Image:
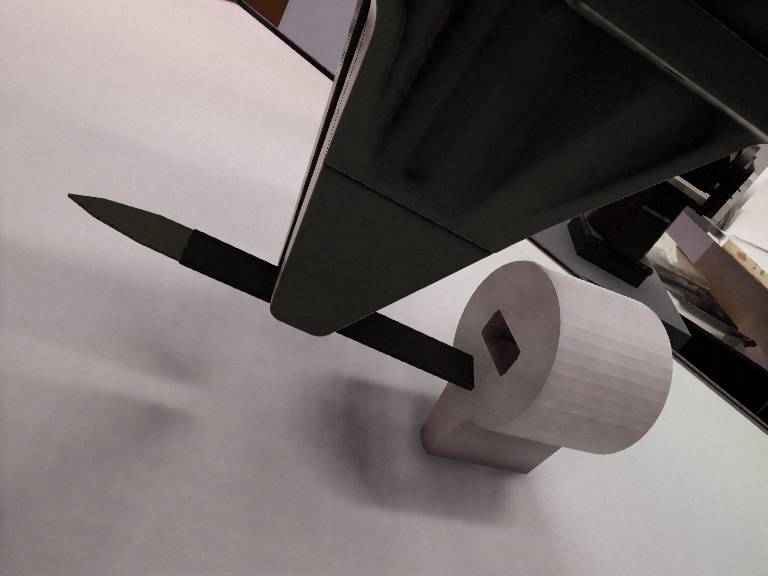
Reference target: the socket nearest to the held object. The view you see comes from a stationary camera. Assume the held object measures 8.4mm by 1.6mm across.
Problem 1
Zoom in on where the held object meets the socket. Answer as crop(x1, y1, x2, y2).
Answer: crop(340, 270, 590, 520)
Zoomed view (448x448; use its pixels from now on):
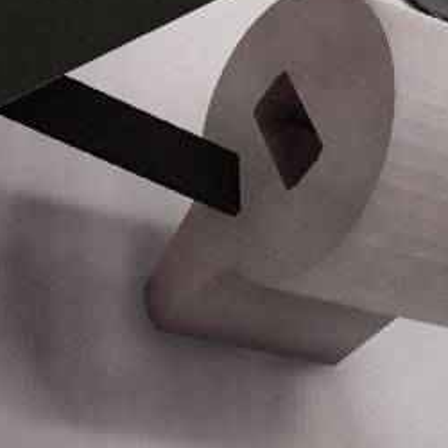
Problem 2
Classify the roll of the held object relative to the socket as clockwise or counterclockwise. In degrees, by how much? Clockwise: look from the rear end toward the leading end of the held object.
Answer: 12° clockwise
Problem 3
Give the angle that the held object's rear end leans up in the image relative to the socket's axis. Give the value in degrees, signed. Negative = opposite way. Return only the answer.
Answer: +8
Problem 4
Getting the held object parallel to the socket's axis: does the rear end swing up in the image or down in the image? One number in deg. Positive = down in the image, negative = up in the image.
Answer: +8
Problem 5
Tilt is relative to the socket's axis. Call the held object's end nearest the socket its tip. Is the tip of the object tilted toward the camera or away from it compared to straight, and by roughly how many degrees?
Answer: Toward the camera, 6°
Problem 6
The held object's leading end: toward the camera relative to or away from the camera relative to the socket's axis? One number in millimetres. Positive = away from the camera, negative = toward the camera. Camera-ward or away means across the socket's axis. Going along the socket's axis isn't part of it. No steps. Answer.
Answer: -0.7
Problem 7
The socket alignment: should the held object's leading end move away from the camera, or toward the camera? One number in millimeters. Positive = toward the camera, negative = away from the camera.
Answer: -0.7
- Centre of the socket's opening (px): (286, 129)
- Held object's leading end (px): (237, 185)
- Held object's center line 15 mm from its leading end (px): (123, 134)
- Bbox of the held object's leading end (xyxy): [232, 153, 242, 219]
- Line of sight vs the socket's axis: 54°
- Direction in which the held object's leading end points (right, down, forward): [0.86, 0.41, 0.30]
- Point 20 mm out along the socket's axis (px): (138, 84)
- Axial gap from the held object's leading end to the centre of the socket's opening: 4.9 mm
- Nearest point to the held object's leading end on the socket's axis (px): (252, 118)
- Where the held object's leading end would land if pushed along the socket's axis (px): (272, 195)
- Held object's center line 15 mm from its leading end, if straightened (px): (123, 154)
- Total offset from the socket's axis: 7.7 mm
